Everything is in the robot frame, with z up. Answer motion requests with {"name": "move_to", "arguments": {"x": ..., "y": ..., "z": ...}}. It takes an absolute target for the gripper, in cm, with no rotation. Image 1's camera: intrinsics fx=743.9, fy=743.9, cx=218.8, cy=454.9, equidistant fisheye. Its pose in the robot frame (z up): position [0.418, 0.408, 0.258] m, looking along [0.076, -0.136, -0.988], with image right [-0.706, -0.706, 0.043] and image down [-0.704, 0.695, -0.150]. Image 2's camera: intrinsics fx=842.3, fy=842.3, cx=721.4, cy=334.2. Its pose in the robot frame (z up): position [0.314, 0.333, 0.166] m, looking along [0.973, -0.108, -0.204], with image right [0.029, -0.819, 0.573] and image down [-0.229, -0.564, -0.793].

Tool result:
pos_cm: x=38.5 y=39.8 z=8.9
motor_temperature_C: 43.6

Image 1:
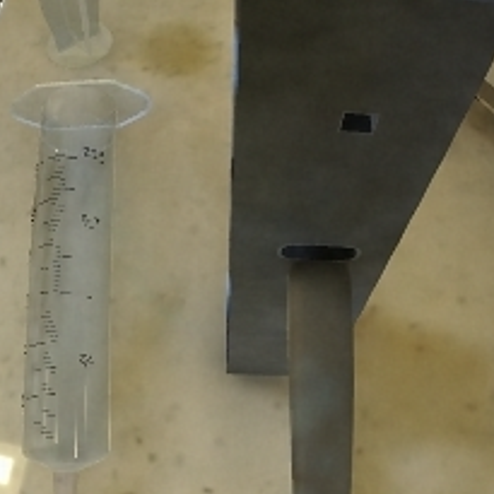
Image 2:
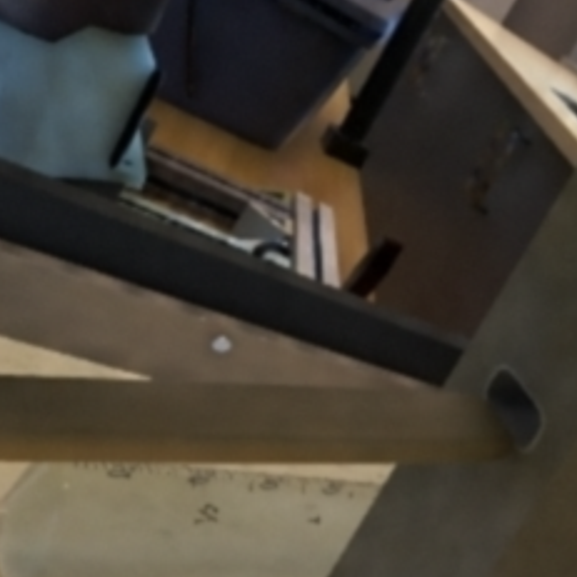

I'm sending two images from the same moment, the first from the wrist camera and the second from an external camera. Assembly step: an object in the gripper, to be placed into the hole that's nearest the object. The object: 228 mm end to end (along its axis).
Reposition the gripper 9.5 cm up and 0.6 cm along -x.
{"name": "move_to", "arguments": {"x": 37.9, "y": 39.8, "z": 18.4}}

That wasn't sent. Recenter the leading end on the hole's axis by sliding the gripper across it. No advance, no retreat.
{"name": "move_to", "arguments": {"x": 38.5, "y": 39.8, "z": 9.3}}
